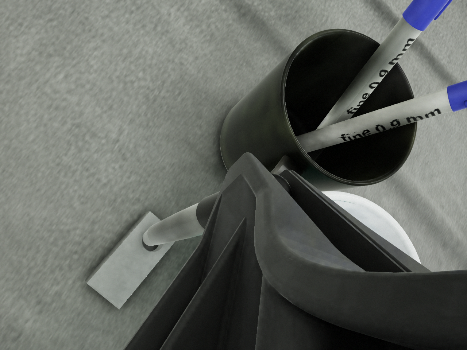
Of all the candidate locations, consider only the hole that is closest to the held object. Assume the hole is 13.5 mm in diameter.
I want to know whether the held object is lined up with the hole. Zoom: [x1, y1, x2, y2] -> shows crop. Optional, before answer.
[100, 170, 200, 270]
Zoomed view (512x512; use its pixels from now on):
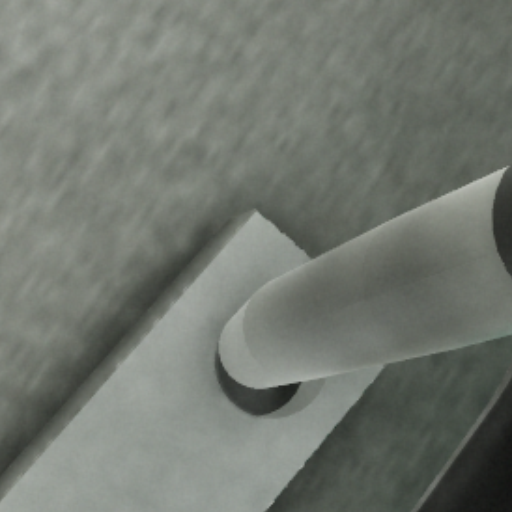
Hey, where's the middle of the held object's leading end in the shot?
(256, 349)
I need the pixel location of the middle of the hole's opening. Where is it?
(272, 360)
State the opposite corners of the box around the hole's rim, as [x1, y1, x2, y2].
[214, 304, 328, 418]
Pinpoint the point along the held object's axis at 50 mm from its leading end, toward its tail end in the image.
(372, 287)
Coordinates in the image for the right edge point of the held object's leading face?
(295, 350)
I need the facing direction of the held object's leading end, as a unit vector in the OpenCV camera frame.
[-0.40, 0.25, 0.88]
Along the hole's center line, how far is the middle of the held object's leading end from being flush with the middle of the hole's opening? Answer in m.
Hard to tell from nearly end-on: roughly 0.0000 to 0.0130 m. A look from the side would help.
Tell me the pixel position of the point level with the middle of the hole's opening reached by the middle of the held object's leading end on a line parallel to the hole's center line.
(252, 349)
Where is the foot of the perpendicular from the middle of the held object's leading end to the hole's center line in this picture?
(276, 360)
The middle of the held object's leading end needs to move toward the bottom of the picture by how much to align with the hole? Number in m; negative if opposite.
0.0013
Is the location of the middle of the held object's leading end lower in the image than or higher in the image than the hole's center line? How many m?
higher, 0.0013 m
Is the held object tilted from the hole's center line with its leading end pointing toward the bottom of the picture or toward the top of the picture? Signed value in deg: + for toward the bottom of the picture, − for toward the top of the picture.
6
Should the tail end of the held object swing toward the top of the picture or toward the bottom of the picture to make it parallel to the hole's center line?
down
